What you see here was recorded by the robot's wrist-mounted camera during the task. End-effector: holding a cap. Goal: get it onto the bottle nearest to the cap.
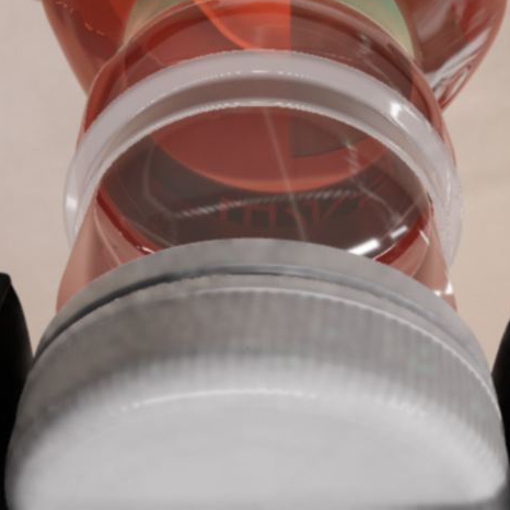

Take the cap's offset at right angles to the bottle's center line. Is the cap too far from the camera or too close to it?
Too far from the camera, by 5 mm.
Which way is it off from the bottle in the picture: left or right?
Right
